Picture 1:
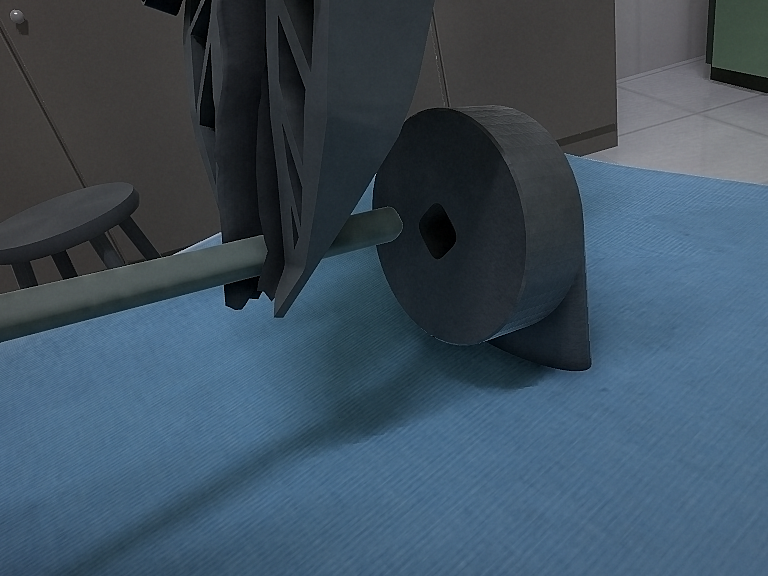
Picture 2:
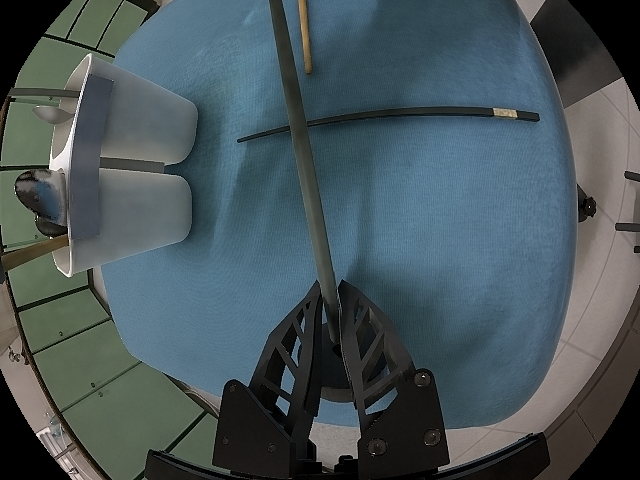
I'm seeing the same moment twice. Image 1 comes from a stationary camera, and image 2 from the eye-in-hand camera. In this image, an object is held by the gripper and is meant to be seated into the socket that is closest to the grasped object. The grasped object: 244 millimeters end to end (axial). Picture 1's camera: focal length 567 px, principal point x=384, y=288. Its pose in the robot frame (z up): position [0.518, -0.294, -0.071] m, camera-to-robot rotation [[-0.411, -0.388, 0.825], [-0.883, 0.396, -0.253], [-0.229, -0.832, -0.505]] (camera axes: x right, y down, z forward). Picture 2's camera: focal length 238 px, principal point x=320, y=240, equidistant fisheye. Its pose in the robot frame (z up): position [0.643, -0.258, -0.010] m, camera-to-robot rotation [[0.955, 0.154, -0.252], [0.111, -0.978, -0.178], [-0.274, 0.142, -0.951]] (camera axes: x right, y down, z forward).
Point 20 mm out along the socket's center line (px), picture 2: x=339, y=327
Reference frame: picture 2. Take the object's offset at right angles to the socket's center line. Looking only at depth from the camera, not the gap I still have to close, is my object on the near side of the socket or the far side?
It's on the near side.
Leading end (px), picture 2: x=338, y=340
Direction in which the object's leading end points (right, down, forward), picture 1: [0.80, -0.25, 0.54]
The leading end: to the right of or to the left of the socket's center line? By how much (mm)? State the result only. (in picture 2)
Left, 2.2 mm
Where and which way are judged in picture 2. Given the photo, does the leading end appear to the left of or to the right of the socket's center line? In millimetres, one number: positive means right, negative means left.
-2.2
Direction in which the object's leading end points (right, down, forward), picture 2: [0.17, 0.92, 0.35]
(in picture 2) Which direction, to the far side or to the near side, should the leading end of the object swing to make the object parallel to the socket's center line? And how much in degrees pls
Far side, 3.0°
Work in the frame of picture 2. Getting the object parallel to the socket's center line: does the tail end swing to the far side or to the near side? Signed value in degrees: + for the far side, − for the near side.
-3.0
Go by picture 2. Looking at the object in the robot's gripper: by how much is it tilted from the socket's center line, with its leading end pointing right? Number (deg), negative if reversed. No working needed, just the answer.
0.7
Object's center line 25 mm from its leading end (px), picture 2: x=331, y=306
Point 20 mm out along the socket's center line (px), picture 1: x=369, y=244
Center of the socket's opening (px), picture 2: x=343, y=349
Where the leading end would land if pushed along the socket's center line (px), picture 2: x=340, y=354
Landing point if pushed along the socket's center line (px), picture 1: x=440, y=214
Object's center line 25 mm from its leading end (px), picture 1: x=298, y=246
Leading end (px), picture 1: x=394, y=222
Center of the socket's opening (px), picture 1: x=436, y=231
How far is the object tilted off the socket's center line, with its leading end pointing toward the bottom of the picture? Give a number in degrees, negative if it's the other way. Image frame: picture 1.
-3.0
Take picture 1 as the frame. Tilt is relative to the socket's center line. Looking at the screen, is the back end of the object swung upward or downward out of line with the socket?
downward
